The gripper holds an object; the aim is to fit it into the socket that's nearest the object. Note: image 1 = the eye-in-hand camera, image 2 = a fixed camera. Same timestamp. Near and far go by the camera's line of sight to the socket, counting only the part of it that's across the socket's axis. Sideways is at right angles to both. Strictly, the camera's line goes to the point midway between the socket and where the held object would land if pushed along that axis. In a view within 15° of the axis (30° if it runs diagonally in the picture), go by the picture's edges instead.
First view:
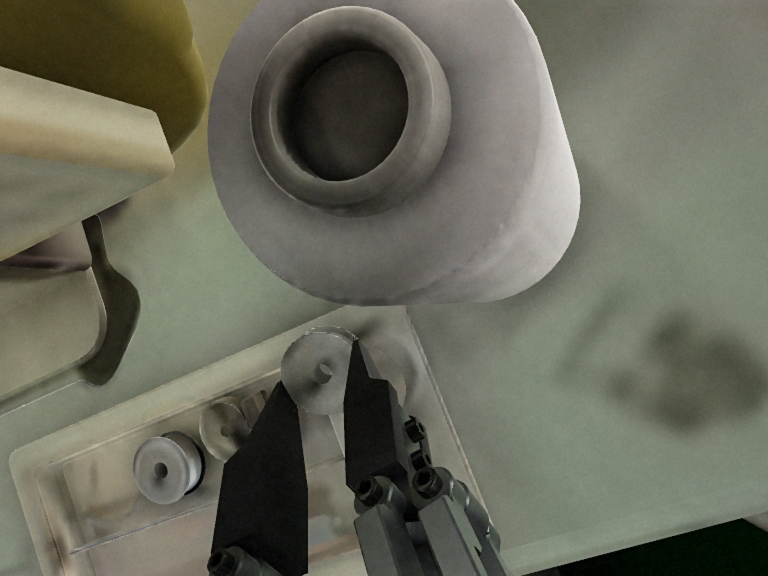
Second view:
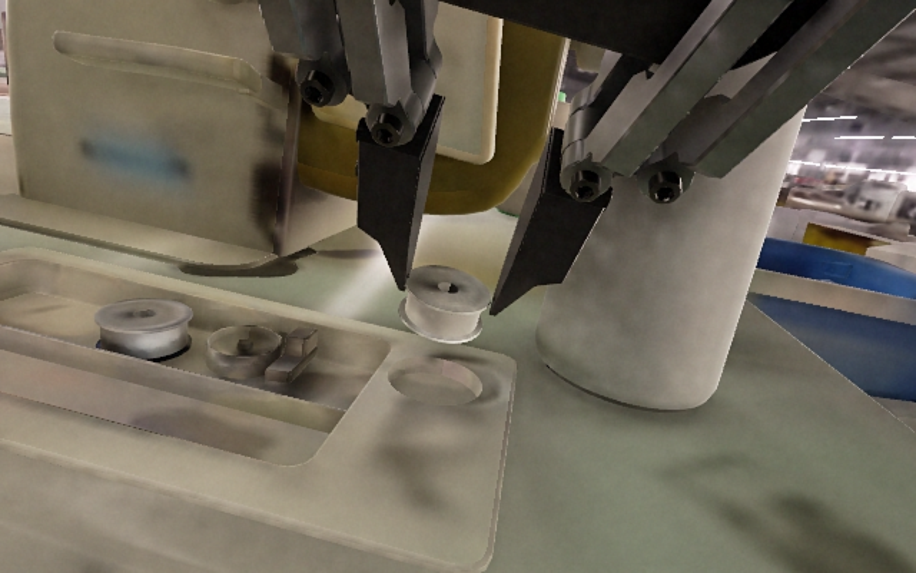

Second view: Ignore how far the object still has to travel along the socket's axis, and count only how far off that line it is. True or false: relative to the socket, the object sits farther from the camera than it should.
True
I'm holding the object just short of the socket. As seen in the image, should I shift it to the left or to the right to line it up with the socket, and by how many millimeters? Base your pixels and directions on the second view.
To the right, 2 mm
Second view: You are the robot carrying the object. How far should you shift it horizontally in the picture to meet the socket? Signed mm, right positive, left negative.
+2 mm
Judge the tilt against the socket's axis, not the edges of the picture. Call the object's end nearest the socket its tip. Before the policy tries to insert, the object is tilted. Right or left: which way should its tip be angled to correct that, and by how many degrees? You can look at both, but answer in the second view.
Right, 5 degrees
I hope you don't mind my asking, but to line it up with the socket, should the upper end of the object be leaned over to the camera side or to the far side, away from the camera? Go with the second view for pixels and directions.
Far side
